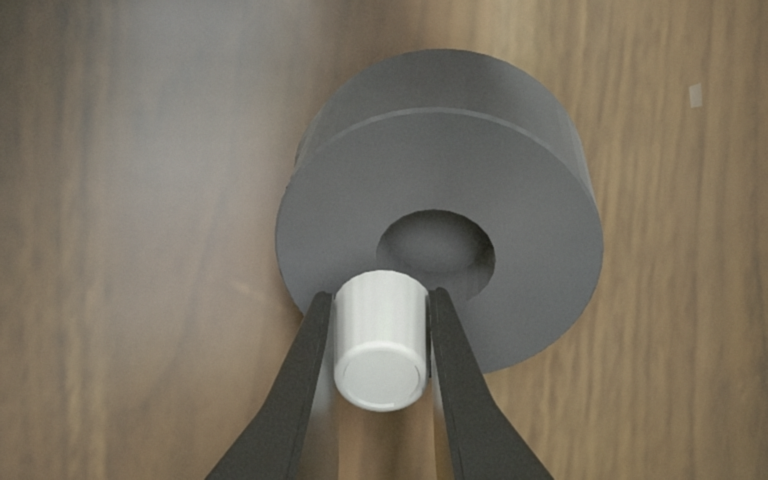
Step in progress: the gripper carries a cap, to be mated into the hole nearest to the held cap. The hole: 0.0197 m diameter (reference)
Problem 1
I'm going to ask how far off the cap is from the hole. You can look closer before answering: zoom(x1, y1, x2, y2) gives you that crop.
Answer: zoom(200, 120, 560, 480)
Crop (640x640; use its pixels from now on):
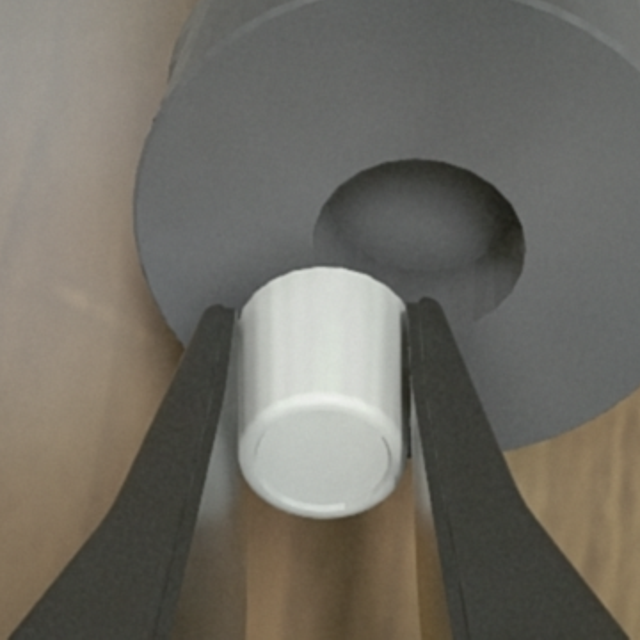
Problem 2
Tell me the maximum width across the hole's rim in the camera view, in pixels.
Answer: 213 px
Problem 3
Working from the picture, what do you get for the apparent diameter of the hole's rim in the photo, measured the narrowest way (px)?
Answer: 173 px
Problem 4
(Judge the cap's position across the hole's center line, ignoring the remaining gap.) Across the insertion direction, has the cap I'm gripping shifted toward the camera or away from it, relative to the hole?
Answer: It has shifted away from the camera.
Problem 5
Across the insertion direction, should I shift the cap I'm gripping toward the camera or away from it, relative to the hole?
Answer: I should shift it toward the camera.
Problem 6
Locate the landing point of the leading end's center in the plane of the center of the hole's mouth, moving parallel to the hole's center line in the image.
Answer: (327, 322)
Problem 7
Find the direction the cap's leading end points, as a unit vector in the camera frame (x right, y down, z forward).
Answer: [0.01, -0.56, 0.83]
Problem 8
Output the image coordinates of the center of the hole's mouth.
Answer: (418, 249)
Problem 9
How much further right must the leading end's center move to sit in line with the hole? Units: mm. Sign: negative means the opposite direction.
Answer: +8
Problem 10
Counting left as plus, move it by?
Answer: -8 mm
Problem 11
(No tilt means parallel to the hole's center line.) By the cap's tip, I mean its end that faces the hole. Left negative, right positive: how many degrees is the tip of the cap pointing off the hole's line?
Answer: -5°
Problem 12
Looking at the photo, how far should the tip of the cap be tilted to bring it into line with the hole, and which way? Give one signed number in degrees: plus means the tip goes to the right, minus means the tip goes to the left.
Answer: 5°
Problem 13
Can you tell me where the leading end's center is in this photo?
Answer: (325, 335)
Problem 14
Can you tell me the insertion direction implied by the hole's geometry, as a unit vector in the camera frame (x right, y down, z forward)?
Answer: [0.10, -0.55, 0.83]
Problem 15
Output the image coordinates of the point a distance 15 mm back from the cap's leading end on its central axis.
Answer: (322, 444)
